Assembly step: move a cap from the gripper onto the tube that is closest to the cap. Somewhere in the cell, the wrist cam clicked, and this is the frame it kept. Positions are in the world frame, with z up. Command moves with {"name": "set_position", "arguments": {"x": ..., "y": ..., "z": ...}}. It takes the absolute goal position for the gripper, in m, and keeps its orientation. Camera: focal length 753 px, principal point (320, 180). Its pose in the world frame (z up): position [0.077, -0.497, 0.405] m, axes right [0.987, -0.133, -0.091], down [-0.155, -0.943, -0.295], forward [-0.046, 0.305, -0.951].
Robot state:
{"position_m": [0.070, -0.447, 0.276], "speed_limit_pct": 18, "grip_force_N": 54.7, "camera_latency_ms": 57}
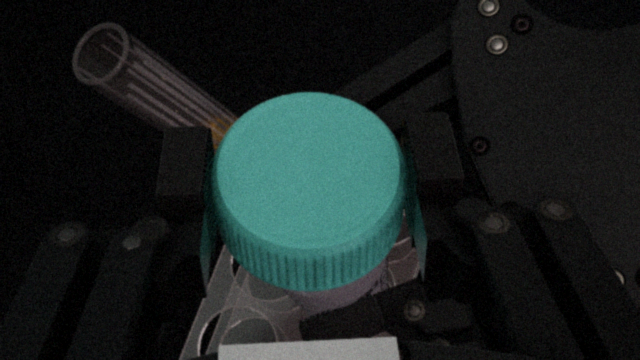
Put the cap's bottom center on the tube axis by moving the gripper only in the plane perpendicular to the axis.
{"name": "set_position", "arguments": {"x": 0.070, "y": -0.447, "z": 0.276}}

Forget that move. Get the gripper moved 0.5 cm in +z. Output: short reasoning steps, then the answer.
Now at [0.070, -0.447, 0.276]
Move by [0.000, 0.000, 0.005]
x: 0.070 + 0.000 = 0.070
y: -0.447 + 0.000 = -0.447
z: 0.276 + 0.005 = 0.281
=> {"name": "set_position", "arguments": {"x": 0.070, "y": -0.447, "z": 0.281}}
